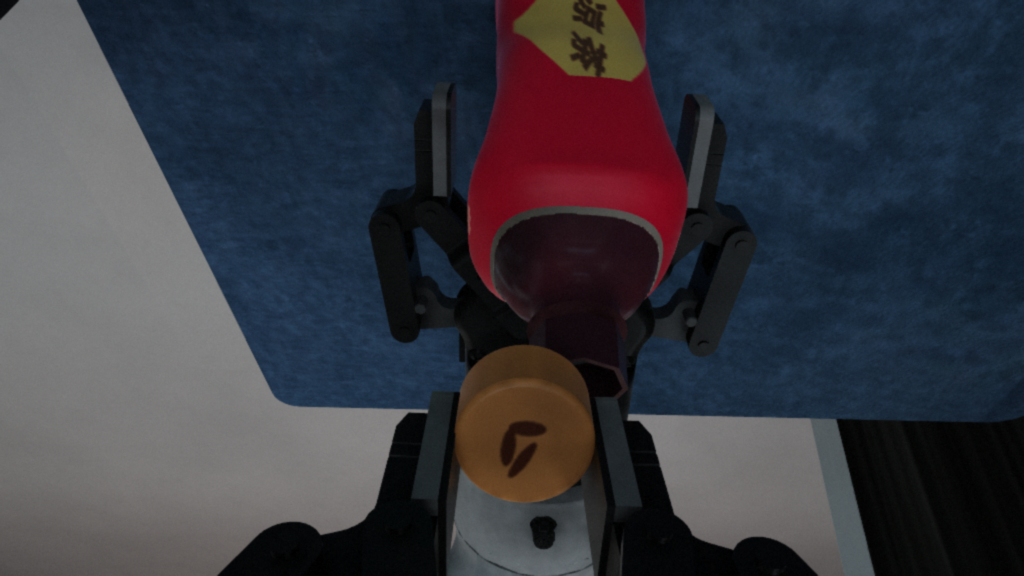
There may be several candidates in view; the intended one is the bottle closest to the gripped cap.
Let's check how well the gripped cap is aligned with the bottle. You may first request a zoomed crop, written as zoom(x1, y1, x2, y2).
zoom(340, 200, 690, 550)
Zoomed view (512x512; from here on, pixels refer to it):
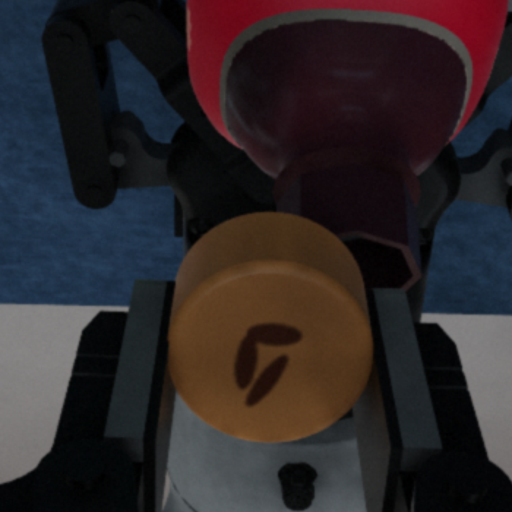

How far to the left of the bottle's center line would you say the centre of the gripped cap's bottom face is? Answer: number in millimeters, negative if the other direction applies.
+13.1

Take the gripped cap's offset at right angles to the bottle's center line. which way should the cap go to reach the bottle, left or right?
right

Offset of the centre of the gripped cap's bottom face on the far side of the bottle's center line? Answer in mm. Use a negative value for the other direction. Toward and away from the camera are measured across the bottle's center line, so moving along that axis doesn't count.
-8.8

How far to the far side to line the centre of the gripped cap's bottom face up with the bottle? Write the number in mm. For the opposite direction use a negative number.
+8.8

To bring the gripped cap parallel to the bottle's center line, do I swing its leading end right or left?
Right

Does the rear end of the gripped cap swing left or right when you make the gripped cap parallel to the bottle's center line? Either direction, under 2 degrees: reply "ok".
Left

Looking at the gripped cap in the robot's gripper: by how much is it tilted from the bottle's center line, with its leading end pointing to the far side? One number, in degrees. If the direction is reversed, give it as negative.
+30

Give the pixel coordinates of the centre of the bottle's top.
x=348, y=272

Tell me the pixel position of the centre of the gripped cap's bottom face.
x=269, y=298

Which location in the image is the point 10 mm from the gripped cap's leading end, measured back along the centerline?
x=269, y=330

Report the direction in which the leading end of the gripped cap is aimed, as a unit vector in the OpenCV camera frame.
[0.01, -0.32, 0.95]

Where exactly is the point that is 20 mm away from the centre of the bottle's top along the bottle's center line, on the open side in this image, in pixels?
x=351, y=379

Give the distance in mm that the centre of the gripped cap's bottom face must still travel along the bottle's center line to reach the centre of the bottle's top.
10.6 mm

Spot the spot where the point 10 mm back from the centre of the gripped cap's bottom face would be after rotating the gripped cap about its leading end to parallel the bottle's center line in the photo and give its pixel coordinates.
x=267, y=355

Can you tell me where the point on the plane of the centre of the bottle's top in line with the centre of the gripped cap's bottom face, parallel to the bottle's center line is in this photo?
x=270, y=243
